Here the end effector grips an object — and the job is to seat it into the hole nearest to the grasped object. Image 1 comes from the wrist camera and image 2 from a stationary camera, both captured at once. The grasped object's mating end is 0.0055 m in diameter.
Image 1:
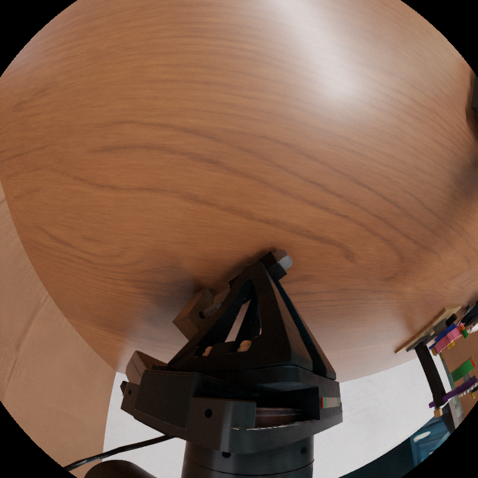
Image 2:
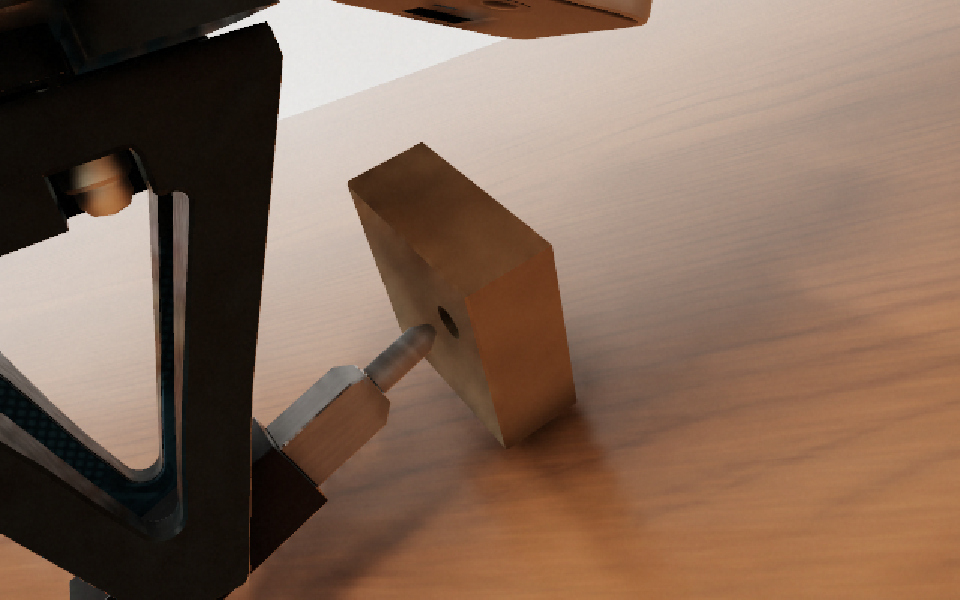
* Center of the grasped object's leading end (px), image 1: (203, 314)
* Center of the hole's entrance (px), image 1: (202, 315)
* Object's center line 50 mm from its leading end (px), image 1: (255, 279)
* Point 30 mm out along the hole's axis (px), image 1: (232, 302)
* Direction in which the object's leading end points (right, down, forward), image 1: [-0.77, 0.61, 0.18]
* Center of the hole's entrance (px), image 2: (448, 322)
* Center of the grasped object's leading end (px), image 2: (432, 327)
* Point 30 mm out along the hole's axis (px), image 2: (297, 414)
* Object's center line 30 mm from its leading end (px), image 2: (300, 449)
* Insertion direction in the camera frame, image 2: [0.82, -0.50, 0.29]
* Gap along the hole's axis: 3.2 mm
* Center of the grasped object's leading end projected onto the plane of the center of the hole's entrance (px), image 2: (448, 318)
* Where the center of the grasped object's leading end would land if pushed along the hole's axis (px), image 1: (201, 315)

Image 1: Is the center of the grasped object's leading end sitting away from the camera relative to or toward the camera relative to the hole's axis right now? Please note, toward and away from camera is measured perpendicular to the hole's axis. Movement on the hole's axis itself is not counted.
Toward

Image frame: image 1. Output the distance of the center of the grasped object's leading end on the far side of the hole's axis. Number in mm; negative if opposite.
-1.5

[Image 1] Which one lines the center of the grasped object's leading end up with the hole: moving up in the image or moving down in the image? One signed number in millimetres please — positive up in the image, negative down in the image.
0.2

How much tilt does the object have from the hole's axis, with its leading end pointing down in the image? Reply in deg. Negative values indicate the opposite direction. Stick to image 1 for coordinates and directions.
9

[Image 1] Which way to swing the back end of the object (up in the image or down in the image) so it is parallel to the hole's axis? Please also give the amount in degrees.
Down, 9 degrees

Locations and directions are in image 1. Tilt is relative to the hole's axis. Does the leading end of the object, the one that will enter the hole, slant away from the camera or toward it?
toward

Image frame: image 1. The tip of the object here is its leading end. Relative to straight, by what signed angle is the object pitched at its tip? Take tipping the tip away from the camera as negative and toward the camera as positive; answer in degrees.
+7°
